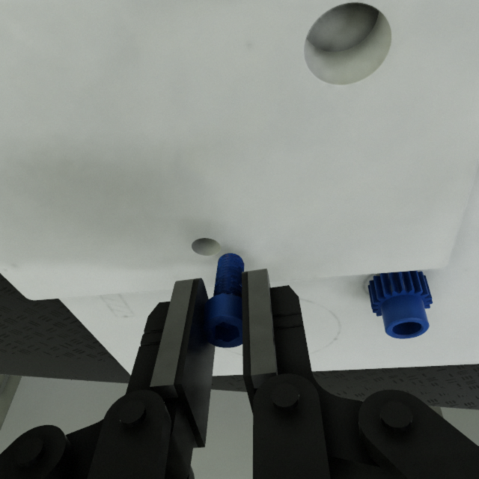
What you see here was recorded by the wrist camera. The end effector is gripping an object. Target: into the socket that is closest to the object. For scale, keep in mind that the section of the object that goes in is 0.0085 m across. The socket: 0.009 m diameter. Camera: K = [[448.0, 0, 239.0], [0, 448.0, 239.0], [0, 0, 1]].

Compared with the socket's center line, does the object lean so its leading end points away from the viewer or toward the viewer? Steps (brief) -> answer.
If it were straight, the object would be seen about 54° from end-on
It's seen about 41° from end-on
Its back end leans 54 - 41 = 13° toward the viewer, so its leading end points away from the viewer
Answer: Away
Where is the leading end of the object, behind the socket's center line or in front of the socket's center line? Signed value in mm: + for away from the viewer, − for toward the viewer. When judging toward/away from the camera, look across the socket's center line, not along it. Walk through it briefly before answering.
Leading end at (231, 263), socket at (206, 247)
Gap along the axis ≈ 4.9 mm
Pushed straight in, it lands at (231, 250)
Its miss has a component of 1.5 px away from the viewer
Scale that way ≈ 1.93 px/mm
Offset = 1.5 / 1.93 = 0.8 mm
Answer: 0.8
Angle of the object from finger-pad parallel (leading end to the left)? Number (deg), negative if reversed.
-2
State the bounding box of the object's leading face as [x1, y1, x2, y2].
[217, 253, 244, 273]
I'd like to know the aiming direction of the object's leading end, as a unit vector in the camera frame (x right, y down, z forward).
[0.03, -0.61, 0.79]
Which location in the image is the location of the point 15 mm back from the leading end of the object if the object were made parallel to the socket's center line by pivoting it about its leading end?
(228, 305)
